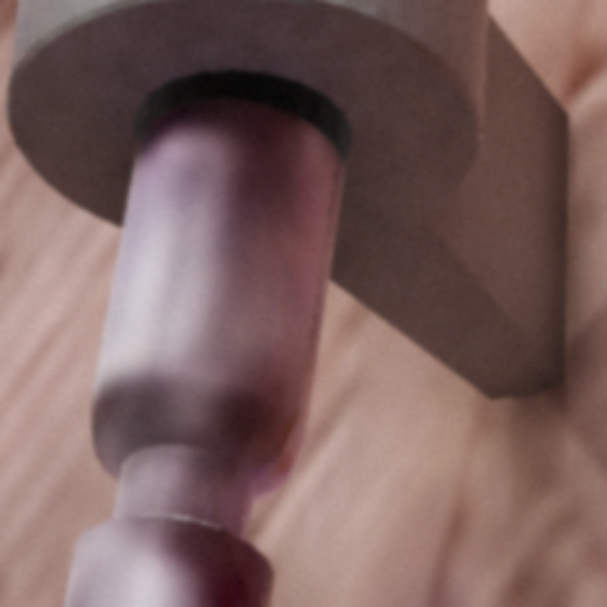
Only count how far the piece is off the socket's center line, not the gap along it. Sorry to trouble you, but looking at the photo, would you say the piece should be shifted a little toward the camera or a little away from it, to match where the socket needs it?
away

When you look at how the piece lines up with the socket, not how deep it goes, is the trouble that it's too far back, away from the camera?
No

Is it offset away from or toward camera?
Toward

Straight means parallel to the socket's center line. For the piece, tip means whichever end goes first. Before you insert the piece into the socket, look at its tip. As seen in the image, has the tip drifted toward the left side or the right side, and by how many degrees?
The right side, 4.0 degrees

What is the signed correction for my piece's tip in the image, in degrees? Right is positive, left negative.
-4.0°

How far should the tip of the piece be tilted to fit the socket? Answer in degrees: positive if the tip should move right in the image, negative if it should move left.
-4.0°
